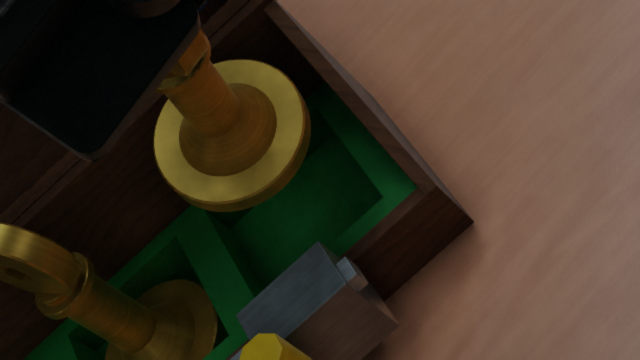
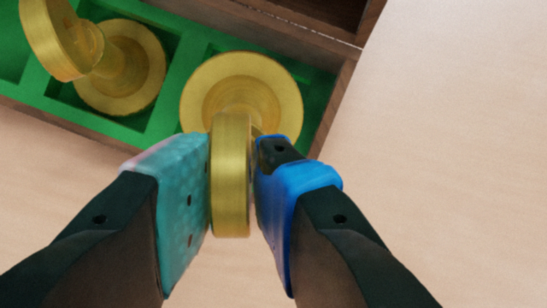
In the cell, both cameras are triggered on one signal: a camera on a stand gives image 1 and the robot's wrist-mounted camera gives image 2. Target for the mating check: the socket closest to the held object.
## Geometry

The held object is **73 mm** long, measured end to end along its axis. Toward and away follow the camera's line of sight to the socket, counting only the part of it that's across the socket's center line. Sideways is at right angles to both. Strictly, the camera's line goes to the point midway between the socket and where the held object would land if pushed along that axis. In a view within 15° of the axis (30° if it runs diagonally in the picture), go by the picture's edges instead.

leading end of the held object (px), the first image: [235, 139]
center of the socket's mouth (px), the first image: [289, 203]
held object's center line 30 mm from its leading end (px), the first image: [193, 84]
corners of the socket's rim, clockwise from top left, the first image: [203, 209], [316, 106], [384, 197], [259, 308]
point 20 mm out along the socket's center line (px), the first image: [245, 167]
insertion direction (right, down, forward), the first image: [0.55, 0.48, 0.69]
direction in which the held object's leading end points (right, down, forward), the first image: [0.27, 0.40, 0.88]
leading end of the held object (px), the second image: [242, 109]
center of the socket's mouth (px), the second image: [240, 112]
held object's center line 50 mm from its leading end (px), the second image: [234, 161]
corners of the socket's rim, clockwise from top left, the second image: [208, 41], [312, 80], [271, 185], [168, 144]
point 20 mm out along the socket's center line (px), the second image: [234, 107]
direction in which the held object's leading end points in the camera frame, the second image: [-0.02, -0.33, 0.95]
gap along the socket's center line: 29.5 mm
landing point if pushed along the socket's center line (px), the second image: [249, 117]
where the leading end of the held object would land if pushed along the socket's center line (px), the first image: [300, 194]
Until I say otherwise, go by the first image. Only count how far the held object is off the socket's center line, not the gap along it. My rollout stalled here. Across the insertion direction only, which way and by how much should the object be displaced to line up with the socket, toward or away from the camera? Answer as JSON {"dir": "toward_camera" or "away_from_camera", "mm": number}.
{"dir": "away_from_camera", "mm": 1.1}
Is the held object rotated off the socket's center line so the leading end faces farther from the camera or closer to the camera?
farther
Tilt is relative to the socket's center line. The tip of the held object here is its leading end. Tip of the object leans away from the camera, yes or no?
Yes
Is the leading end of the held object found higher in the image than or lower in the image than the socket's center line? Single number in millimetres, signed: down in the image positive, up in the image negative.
-3.9
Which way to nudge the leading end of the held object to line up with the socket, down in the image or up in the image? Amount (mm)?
down, 3.9 mm
